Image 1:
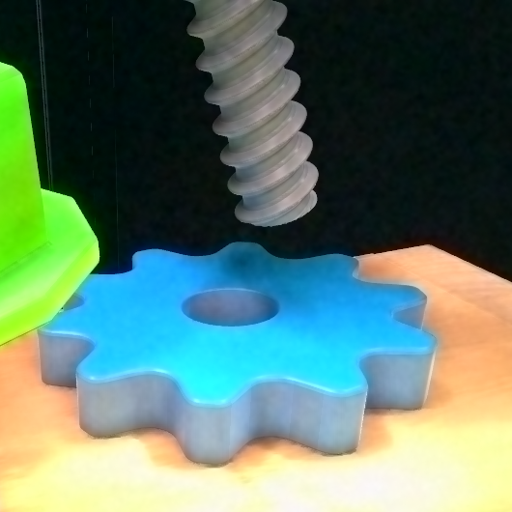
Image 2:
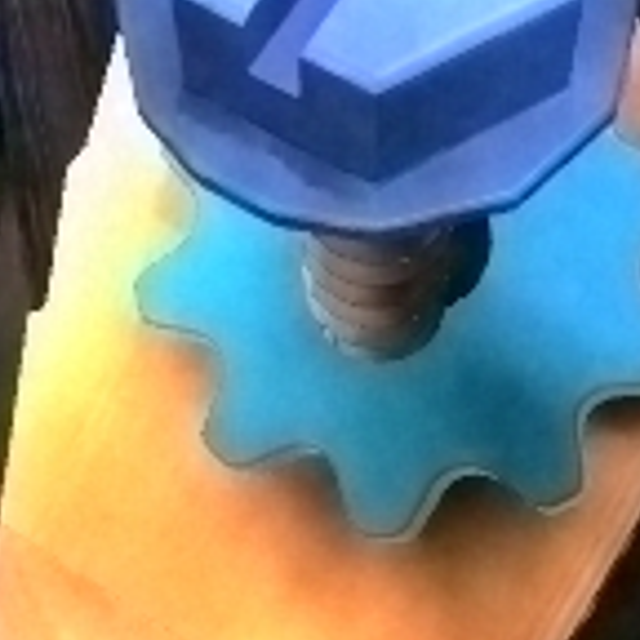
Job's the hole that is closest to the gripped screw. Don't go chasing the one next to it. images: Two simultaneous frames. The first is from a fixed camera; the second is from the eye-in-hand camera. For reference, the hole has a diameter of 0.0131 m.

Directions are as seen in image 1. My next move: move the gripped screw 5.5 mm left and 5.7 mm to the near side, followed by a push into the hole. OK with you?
No. Tilt the gripped screw's back end 15.7 deg right and 8.7 deg to the far side, pivoting on its leading end. Then make that move, and guide it straight in.

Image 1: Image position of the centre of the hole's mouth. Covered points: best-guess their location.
(229, 305)

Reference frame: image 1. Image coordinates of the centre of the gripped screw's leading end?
(276, 211)

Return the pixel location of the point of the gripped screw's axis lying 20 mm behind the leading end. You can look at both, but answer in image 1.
(242, 61)

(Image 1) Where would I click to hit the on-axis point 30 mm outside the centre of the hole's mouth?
(240, 68)

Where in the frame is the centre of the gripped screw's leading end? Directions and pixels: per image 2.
(380, 307)

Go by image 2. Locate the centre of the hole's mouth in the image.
(419, 242)

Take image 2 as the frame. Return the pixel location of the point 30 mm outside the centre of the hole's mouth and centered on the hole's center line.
(365, 170)

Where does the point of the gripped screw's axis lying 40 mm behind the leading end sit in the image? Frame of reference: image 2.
(384, 63)

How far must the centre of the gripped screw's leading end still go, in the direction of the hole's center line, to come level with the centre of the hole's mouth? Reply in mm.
11.3 mm

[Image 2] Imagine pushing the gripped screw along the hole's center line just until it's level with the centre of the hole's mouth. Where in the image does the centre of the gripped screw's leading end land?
(400, 326)

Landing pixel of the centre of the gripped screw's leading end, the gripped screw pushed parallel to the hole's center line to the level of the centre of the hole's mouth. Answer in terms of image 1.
(270, 290)

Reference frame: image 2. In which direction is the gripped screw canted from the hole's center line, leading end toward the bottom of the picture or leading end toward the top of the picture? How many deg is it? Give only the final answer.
down, 15.2 deg

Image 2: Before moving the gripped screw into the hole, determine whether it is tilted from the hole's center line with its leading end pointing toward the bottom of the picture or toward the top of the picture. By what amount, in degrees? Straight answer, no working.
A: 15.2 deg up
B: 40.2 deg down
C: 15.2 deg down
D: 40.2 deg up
C
